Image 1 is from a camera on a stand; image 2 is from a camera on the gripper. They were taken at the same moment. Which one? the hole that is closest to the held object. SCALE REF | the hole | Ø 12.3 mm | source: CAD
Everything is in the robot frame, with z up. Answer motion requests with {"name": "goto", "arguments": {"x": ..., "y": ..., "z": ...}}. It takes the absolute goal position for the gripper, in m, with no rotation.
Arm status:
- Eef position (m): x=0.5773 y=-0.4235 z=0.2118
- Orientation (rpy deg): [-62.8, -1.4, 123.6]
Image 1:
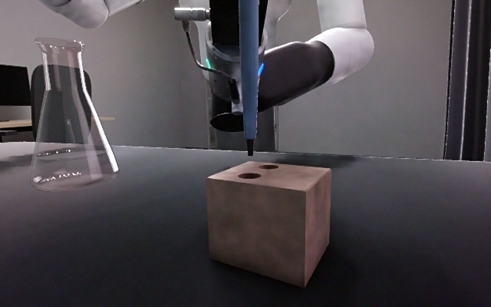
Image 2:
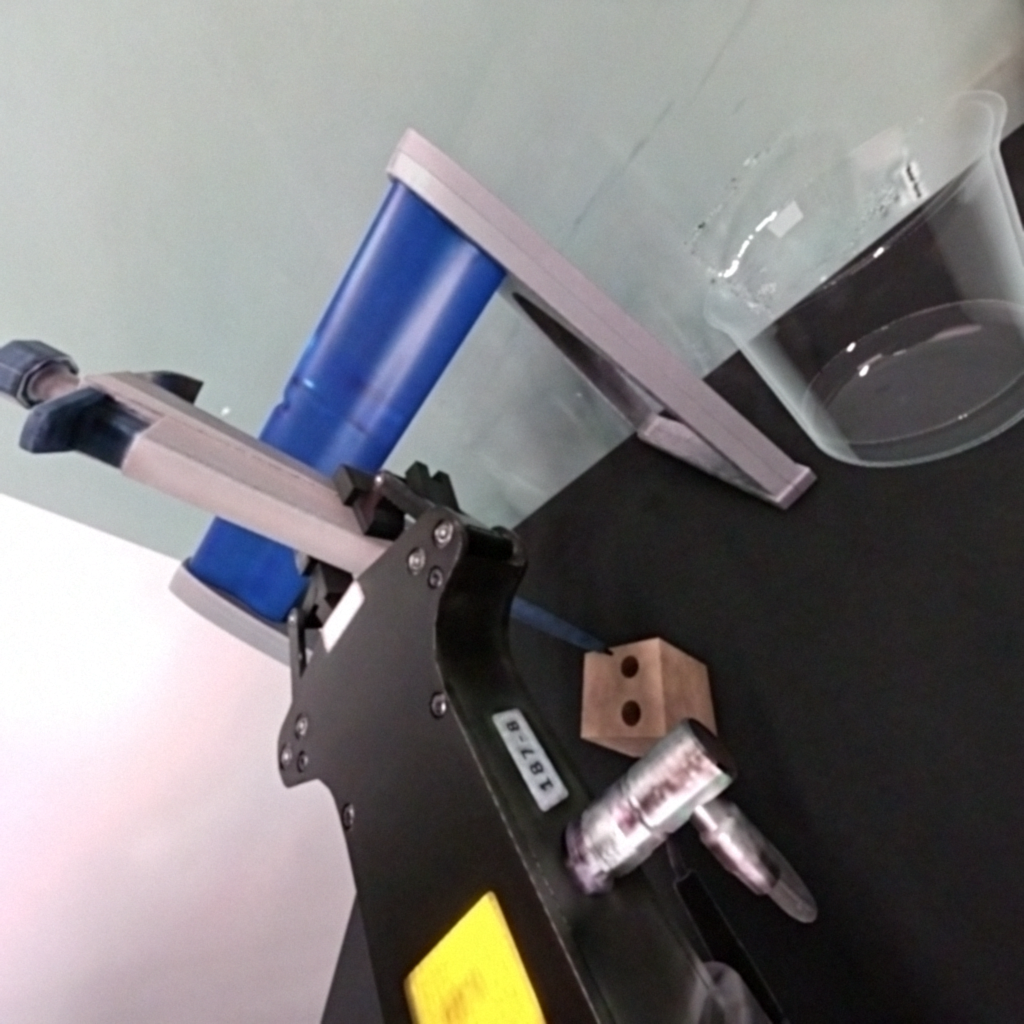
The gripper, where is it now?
x=0.5773 y=-0.4235 z=0.2118

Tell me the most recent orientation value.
[-62.8, -1.4, 123.6]

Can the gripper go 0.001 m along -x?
{"name": "goto", "arguments": {"x": 0.5763, "y": -0.4235, "z": 0.2118}}

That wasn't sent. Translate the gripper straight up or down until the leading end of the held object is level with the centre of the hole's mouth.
{"name": "goto", "arguments": {"x": 0.5773, "y": -0.4235, "z": 0.2004}}
